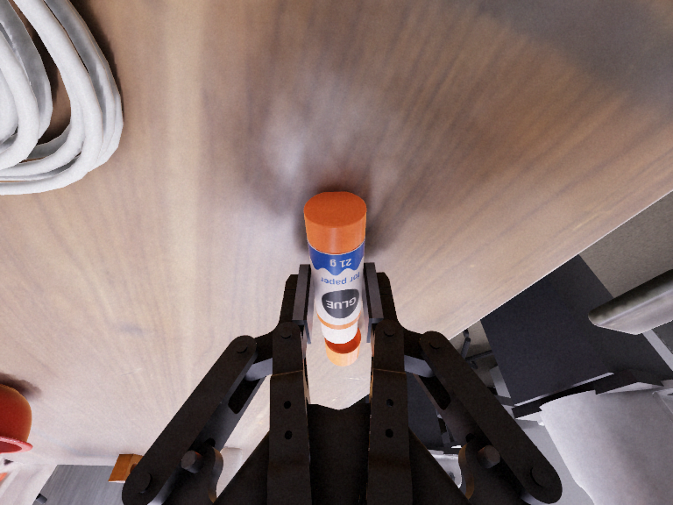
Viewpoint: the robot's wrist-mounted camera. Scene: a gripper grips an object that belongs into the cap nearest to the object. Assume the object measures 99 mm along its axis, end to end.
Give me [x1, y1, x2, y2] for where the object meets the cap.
[270, 230, 430, 390]
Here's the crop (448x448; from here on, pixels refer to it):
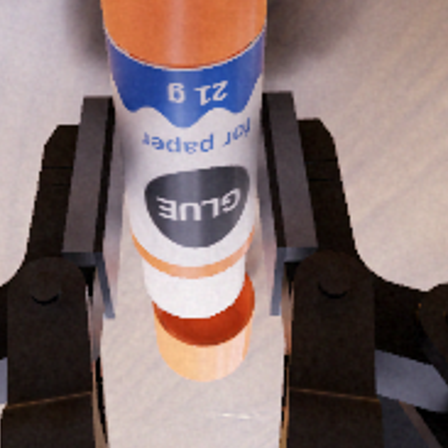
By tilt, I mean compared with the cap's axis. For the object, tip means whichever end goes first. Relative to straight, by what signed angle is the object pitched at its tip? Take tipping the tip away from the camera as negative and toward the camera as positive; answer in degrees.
+3°
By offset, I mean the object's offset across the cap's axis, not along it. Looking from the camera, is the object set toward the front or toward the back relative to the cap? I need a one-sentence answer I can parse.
It is set toward the front.
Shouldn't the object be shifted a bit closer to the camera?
No
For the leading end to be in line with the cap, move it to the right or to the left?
right
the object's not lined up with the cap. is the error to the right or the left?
to the left
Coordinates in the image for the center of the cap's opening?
[203, 296]
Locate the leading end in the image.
[194, 272]
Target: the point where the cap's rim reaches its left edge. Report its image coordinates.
[156, 296]
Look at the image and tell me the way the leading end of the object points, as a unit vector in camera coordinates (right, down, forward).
[0.03, 0.72, 0.69]
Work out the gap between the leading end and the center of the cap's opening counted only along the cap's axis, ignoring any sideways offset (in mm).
22 mm
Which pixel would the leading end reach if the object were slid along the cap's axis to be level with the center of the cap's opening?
[194, 312]
